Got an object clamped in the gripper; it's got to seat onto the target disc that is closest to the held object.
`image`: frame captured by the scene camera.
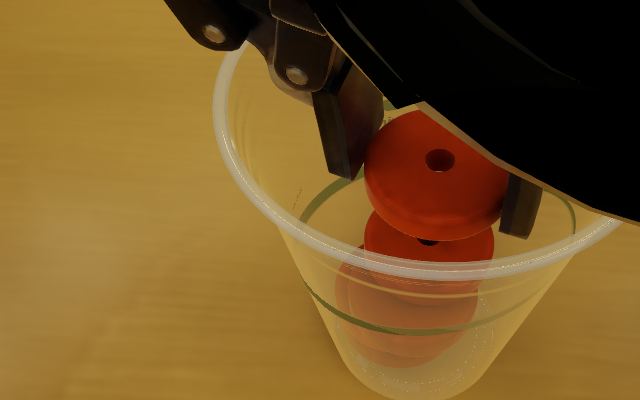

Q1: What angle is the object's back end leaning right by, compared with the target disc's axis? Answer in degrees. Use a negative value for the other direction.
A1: 0
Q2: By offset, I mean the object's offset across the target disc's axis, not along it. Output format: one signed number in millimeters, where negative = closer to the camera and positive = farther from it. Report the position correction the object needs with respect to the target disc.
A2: 3.2
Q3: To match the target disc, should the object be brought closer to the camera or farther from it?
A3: Farther
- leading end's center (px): [437, 182]
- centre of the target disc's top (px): [429, 234]
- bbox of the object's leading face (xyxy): [364, 128, 512, 243]
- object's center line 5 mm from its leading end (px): [439, 170]
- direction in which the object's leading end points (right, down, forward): [0.06, 0.60, 0.80]
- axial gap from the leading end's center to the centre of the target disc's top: 28.4 mm
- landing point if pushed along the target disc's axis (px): [430, 244]
